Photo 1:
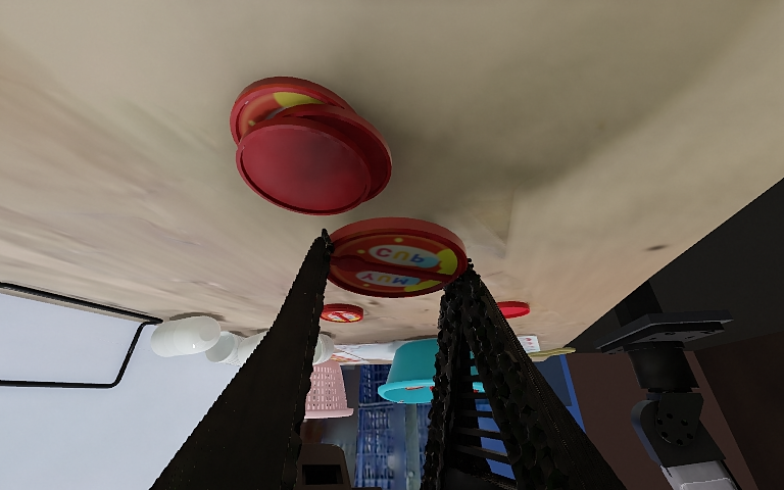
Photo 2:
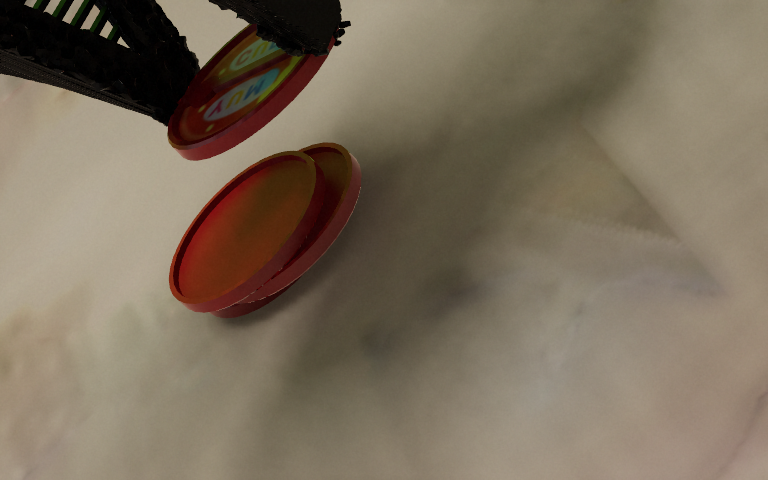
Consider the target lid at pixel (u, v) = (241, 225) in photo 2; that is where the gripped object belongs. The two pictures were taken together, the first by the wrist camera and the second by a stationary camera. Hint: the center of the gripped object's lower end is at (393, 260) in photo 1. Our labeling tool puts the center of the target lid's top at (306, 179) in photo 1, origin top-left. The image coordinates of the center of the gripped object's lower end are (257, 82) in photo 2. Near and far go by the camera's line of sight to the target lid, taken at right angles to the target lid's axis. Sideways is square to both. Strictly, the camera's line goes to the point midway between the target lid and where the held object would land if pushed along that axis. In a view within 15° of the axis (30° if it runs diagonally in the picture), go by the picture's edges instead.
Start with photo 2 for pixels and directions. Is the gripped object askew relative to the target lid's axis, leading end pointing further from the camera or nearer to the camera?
nearer

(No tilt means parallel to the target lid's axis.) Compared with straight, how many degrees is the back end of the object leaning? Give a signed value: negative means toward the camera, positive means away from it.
+3°

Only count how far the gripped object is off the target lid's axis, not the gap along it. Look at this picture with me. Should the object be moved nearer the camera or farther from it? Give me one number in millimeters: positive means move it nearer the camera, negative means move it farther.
-19.5 mm

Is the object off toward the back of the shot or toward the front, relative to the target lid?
Toward the front

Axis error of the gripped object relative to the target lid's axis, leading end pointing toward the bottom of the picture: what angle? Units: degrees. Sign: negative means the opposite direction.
2

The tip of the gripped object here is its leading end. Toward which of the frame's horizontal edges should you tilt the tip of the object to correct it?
Toward the top edge
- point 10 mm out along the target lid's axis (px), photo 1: (302, 199)
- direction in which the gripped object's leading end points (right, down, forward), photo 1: [0.00, -0.85, 0.53]
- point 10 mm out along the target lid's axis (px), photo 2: (214, 201)
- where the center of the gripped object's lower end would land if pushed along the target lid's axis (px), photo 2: (343, 169)
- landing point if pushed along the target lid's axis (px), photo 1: (393, 187)
